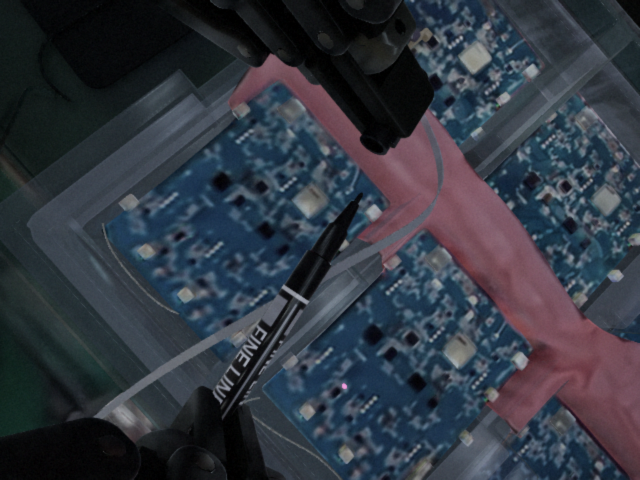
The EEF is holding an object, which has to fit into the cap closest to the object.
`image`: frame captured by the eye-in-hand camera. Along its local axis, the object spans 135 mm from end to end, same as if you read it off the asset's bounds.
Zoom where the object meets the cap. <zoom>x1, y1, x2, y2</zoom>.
<zoom>300, 90, 490, 280</zoom>
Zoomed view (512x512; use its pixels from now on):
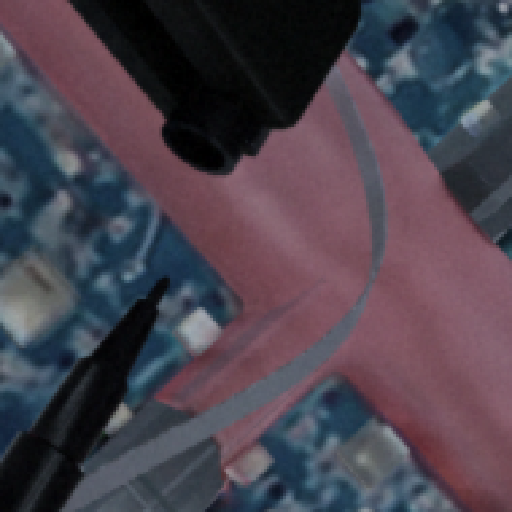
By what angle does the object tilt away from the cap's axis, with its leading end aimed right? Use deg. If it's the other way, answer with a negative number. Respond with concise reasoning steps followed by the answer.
Leading end at (167, 277)
30 mm back along its center line: (36, 476)
If it were straight, that would be at (38, 478)
The difference has a component of 2.6 px left
At about 8.27 px/mm, that's 2.6 / 8.27 = 0.3 mm
Its rear end leans asin(0.3 / 30) = 1° that way, so its leading end points right
Answer: 1
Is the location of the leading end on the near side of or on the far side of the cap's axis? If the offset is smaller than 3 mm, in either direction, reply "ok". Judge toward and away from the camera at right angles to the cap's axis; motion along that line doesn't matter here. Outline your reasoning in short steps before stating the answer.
Leading end at (167, 277), cap at (197, 148)
Gap along the axis ≈ 17.5 mm
Pushed straight in, it lands at (238, 166)
Its miss has a component of 7.3 px to the near side
Scale that way ≈ 3.47 px/mm
Offset = 7.3 / 3.47 = 2.1 mm
Answer: ok
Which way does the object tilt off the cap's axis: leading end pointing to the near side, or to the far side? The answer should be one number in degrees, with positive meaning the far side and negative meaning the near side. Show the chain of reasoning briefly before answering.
If it were straight, the object would be seen about 71° from end-on
It's seen about 72° from end-on
Its rear end leans 72 - 71 = 1° to the far side, so its leading end points to the near side
Answer: -1
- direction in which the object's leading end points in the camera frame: [0.55, -0.82, 0.14]
